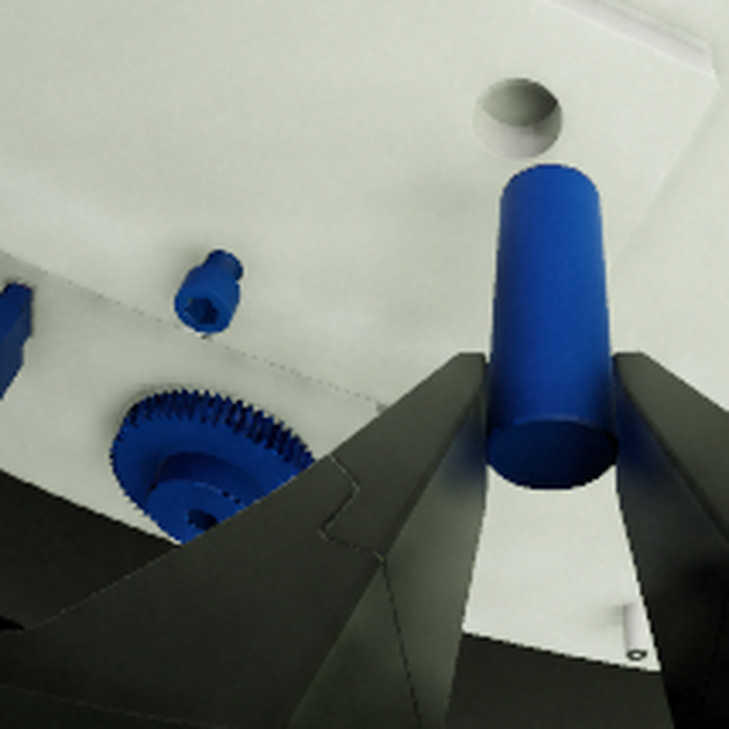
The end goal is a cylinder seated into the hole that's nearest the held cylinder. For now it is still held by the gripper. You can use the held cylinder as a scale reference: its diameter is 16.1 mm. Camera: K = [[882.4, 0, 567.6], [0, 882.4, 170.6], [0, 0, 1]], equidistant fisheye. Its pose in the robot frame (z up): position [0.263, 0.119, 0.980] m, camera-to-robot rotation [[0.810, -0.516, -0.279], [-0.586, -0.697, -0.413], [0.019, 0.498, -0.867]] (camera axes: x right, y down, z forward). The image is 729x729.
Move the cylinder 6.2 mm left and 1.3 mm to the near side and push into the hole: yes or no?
No. Swing the cylinder's back end 6° to the near side, pivoting on its leading end. Then make that move, and slide it straight in.
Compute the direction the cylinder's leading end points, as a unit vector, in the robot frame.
[0.07, 0.09, -0.99]
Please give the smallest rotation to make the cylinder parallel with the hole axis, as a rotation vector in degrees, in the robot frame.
[-5, 4, 0]
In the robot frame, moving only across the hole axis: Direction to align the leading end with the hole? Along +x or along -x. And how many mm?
-x, 4.1 mm
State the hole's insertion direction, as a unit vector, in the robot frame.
[0.00, 0.00, -1.00]
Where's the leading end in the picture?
[550, 202]
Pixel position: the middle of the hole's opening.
[516, 120]
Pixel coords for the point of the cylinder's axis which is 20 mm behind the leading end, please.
[550, 289]
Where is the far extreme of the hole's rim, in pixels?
[516, 160]
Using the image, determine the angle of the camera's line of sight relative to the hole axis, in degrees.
27°
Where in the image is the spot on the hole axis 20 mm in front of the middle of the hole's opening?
[513, 174]
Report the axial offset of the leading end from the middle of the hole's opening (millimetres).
26.3 mm
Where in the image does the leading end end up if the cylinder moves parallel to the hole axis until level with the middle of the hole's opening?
[550, 127]
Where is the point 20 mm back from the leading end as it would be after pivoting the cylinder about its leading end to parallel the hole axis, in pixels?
[550, 277]
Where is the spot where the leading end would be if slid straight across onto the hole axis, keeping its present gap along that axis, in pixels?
[511, 194]
